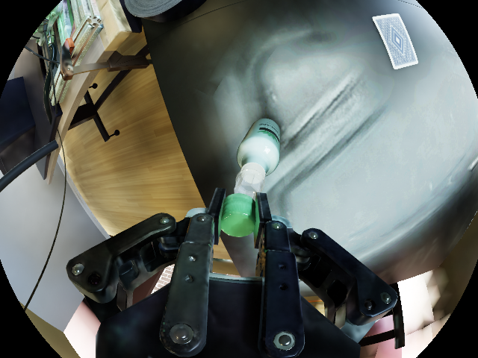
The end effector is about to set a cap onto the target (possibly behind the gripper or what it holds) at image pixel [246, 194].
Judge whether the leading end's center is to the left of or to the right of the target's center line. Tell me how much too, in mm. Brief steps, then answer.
Leading end at (239, 206), target at (246, 194)
Gap along the axis ≈ 11.9 mm
Pushed straight on, it lands at (242, 196)
Its miss has a component of 3.1 px to the left
Scale that way ≈ 1.28 px/mm
Offset = 3.1 / 1.28 = 2.4 mm
So: 2.4 mm left
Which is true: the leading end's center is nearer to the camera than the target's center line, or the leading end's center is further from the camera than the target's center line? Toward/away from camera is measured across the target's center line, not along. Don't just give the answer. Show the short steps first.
Leading end at (239, 206), target at (246, 194)
Gap along the axis ≈ 11.9 mm
Pushed straight on, it lands at (242, 196)
Its miss has a component of 3.3 px further from the camera
Scale that way ≈ 0.98 px/mm
Offset = 3.3 / 0.98 = 3.4 mm
So: Further
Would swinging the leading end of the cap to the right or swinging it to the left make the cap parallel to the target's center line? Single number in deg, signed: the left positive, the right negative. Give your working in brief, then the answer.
Leading end at (239, 206)
10 mm back along its center line: (238, 216)
If it were straight, that would be at (235, 215)
The difference has a component of 2.6 px to the right
At about 1.45 px/mm, that's 2.6 / 1.45 = 1.8 mm
Its rear end leans asin(1.8 / 10) = 10° that way, so its leading end points to the left
So: -10
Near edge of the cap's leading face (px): (243, 193)
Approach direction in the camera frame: [0.22, -0.53, 0.82]
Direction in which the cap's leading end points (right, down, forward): [0.04, -0.55, 0.84]
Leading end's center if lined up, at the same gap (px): (243, 204)
